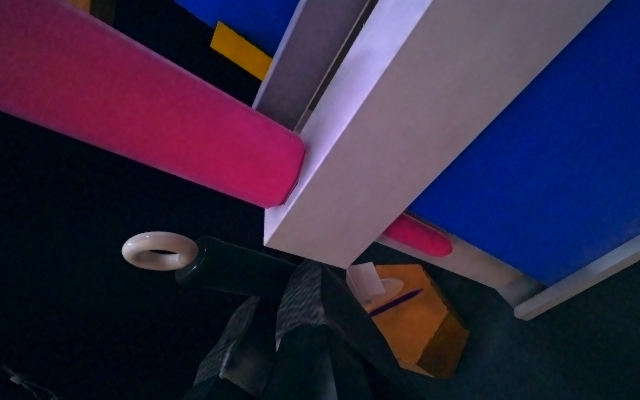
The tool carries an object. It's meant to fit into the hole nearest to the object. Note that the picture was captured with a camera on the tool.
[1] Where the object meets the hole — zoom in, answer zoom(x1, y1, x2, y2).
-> zoom(150, 30, 520, 400)
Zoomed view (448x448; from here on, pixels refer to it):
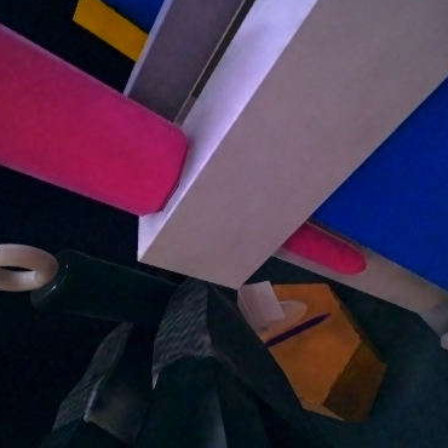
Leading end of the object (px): [278, 331]
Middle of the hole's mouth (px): [292, 332]
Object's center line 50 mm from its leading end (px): [220, 317]
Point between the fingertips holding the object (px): [171, 292]
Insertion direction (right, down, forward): [0.62, 0.63, 0.46]
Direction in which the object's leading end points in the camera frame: [0.58, 0.43, 0.69]
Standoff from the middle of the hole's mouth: 14 mm
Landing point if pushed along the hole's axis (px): [292, 343]

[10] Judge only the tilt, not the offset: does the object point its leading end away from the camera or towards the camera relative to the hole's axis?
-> Away

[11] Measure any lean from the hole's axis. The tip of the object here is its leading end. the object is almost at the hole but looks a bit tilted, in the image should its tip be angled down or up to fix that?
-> its tip should be angled down.

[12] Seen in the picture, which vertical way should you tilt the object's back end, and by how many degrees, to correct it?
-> Up, 9°

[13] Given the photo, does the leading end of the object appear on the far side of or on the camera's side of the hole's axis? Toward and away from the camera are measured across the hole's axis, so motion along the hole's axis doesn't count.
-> Camera's side
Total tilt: 18 degrees
